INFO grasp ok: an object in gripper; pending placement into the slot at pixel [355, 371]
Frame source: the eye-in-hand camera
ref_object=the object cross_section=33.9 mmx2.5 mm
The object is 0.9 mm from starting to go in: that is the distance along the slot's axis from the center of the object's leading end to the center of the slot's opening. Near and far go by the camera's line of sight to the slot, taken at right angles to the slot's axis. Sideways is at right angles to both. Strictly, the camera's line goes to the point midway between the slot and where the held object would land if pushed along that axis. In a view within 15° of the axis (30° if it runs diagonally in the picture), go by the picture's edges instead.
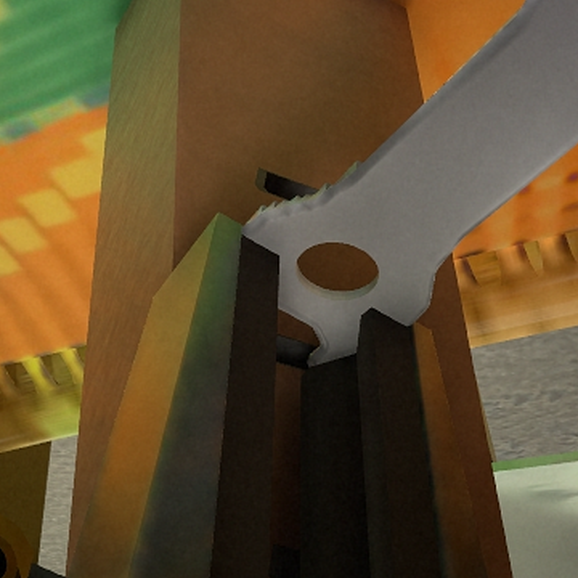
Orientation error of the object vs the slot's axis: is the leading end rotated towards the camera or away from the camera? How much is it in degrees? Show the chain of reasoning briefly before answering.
Leading end at [256, 338]
50 mm back along its center line: [444, 170]
If it were straight, that would be at [438, 171]
The difference has a component of 4.8 px away from the camera
At about 3.92 px/mm, that's 4.8 / 3.92 = 1.2 mm
Its back end leans asin(1.2 / 50) = 1° that way, so its leading end points towards the camera
Answer: 1° towards
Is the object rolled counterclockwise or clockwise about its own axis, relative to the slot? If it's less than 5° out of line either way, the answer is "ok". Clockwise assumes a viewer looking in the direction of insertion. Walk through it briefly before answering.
Across its leading end, its midline runs from [188, 302] to [321, 373]
Matched to the slot, that would run from [186, 317] to [322, 359]
So it's rolled about 13° clockwise
Answer: clockwise
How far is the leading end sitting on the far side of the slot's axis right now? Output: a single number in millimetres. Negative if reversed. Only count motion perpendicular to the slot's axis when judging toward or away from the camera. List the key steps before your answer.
Leading end at [256, 338], slot at [355, 371]
Gap along the axis ≈ 0.9 mm
Pushed straight in, it lands at [254, 341]
Its miss has a component of 58.3 px towards the camera
Scale that way ≈ 3.85 px/mm
Offset = 58.3 / 3.85 = 15.1 mm
Answer: -15.1
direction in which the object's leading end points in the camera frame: [-0.46, 0.52, 0.72]
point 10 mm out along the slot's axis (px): [388, 346]
